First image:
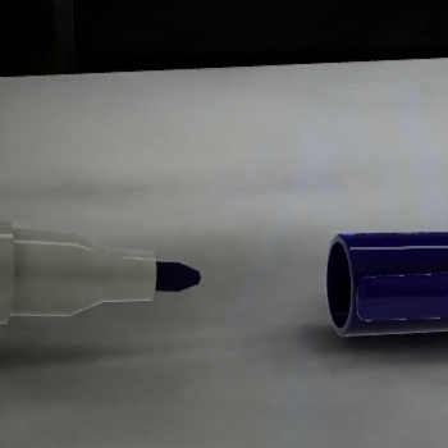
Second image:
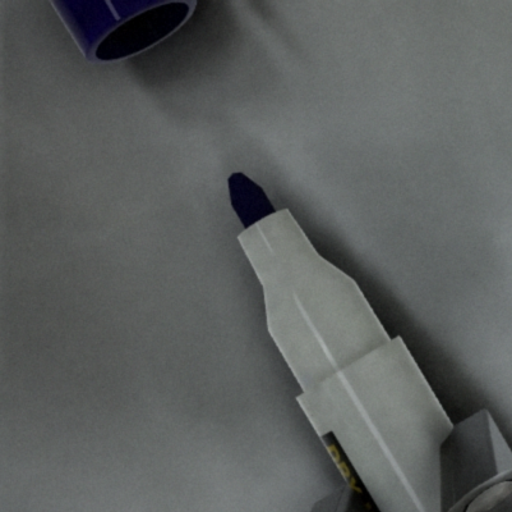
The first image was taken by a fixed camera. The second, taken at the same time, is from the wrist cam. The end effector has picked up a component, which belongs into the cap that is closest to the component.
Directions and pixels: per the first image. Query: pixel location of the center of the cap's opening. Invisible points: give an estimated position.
[338, 285]

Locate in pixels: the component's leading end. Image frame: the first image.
[201, 277]

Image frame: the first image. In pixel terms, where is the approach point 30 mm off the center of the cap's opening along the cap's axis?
[143, 291]

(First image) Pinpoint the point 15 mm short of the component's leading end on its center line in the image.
[100, 274]

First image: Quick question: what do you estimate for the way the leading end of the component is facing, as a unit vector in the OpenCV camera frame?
[0.93, 0.03, 0.35]

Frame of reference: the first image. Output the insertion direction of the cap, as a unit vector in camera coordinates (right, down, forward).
[0.94, -0.04, 0.35]

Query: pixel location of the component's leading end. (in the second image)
[232, 172]

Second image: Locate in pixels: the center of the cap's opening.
[142, 31]

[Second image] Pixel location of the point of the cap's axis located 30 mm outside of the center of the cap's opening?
[268, 232]

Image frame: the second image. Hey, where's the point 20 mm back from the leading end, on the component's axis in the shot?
[313, 308]

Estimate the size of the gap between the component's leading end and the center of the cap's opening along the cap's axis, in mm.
21.5 mm

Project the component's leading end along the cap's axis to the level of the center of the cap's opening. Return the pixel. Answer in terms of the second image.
[140, 26]

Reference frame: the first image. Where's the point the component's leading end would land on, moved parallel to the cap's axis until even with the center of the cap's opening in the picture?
[340, 273]

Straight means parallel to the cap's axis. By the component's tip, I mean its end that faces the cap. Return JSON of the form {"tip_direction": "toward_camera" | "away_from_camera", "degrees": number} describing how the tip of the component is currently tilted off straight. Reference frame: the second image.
{"tip_direction": "away_from_camera", "degrees": 3}

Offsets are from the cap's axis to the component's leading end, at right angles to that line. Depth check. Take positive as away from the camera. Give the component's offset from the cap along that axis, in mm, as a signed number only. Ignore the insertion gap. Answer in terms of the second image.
-2.1

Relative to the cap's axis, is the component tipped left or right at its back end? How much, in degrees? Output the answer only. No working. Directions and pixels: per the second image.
Left, 1°

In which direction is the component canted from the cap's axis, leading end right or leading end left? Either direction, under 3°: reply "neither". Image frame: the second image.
neither

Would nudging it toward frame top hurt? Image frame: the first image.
Yes

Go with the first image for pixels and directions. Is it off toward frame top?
Yes
